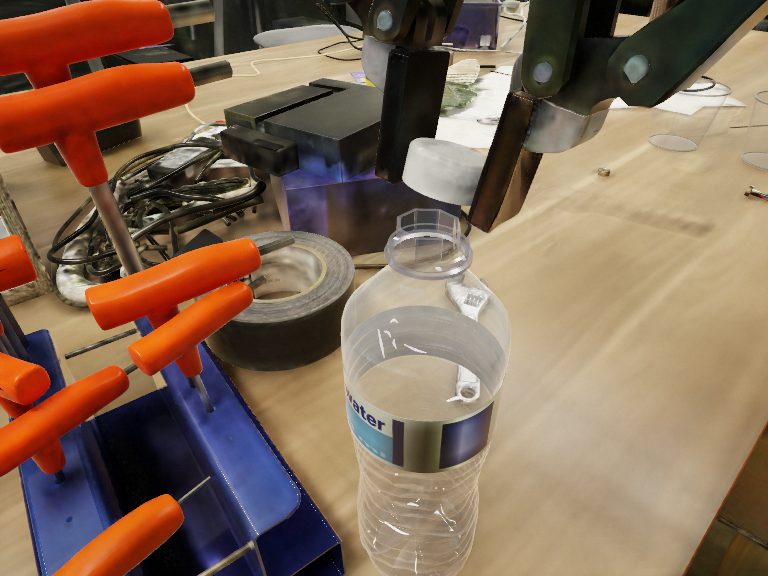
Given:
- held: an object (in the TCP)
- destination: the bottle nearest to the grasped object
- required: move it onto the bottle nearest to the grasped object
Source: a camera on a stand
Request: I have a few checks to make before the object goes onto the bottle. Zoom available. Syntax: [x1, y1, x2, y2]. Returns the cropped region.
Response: [340, 100, 520, 280]
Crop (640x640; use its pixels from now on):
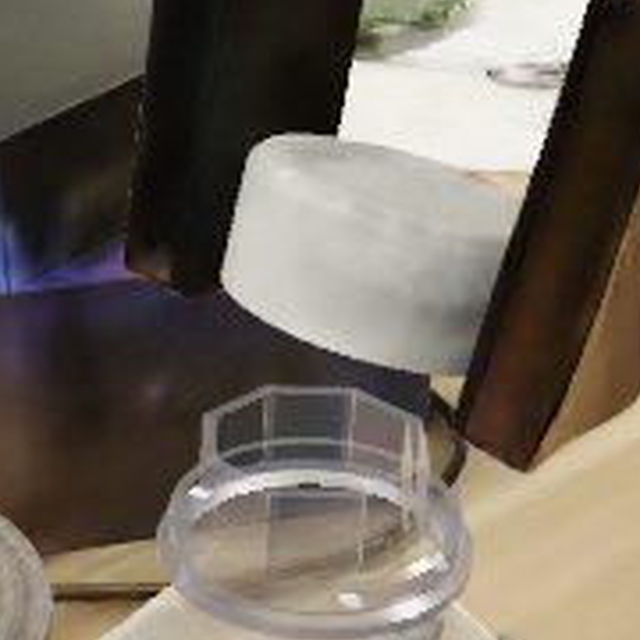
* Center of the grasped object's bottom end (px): (371, 312)
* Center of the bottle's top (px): (314, 438)
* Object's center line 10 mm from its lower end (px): (407, 198)
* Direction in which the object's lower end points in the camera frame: [-0.24, 0.85, 0.48]
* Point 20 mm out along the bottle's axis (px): (328, 230)
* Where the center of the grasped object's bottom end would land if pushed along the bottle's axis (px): (359, 455)
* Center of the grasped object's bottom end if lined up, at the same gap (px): (323, 297)
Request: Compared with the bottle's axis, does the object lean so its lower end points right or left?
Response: Left
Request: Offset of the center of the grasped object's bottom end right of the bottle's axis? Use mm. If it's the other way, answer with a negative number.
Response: 4
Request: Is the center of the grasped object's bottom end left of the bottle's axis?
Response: No
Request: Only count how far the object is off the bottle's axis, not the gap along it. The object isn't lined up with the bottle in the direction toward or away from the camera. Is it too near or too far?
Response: Too near
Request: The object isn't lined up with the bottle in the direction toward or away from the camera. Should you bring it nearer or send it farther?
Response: Farther
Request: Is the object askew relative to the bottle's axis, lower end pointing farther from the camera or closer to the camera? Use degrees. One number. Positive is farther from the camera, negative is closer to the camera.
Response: -9
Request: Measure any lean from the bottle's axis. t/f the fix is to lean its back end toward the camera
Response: true
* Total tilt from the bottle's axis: 15 deg
